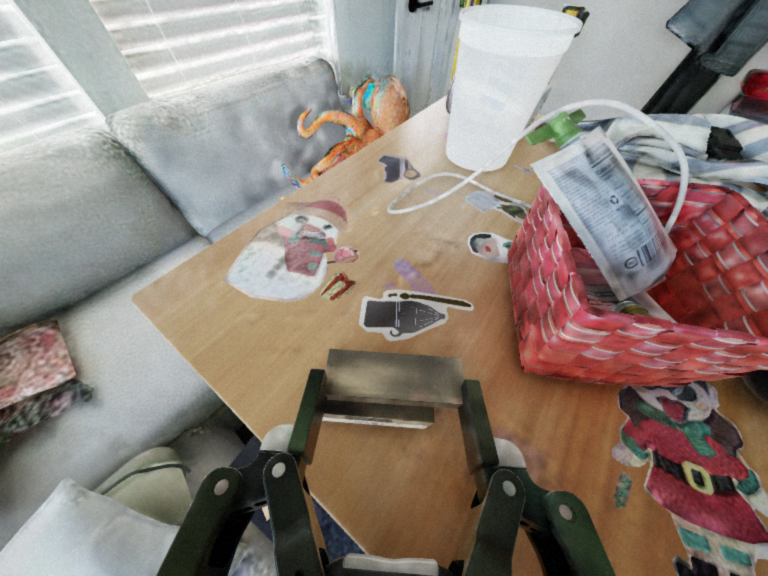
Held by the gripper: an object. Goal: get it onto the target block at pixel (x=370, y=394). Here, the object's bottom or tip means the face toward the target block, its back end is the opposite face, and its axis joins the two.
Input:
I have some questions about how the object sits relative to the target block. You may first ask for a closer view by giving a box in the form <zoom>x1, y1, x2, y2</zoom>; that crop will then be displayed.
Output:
<zoom>220, 230, 550, 560</zoom>
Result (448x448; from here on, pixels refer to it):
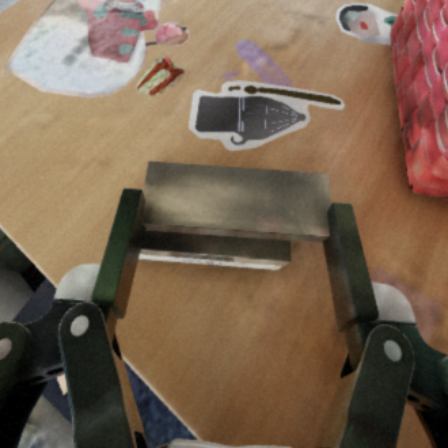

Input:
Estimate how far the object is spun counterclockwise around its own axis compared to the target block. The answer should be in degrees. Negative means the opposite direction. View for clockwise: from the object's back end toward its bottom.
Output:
0

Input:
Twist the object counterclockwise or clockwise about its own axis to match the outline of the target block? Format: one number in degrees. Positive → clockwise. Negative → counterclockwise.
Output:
0

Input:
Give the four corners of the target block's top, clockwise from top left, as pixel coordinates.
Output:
[125, 188], [289, 201], [292, 262], [112, 248]

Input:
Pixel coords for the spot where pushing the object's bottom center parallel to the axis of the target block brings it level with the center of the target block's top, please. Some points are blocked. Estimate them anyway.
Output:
[234, 210]

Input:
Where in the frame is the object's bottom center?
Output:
[234, 206]

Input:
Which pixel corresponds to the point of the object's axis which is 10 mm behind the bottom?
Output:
[236, 199]

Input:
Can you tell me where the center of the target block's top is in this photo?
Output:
[204, 223]

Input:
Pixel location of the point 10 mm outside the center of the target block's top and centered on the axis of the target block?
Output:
[203, 218]

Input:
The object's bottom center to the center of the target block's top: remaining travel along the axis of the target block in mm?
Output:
Can't tell exactly from nearly end-on: roughly 0 to 13 mm. A look from the side would settle it.

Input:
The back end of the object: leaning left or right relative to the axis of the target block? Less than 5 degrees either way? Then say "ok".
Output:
ok

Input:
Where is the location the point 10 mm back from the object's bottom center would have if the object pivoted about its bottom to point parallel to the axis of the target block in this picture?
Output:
[236, 199]

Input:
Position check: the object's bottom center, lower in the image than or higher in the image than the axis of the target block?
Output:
Higher

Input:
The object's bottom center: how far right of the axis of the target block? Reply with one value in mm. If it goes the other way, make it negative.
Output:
13.0

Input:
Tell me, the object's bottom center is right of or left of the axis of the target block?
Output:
Right

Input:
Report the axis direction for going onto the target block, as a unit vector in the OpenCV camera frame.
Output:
[-0.02, 0.57, 0.82]
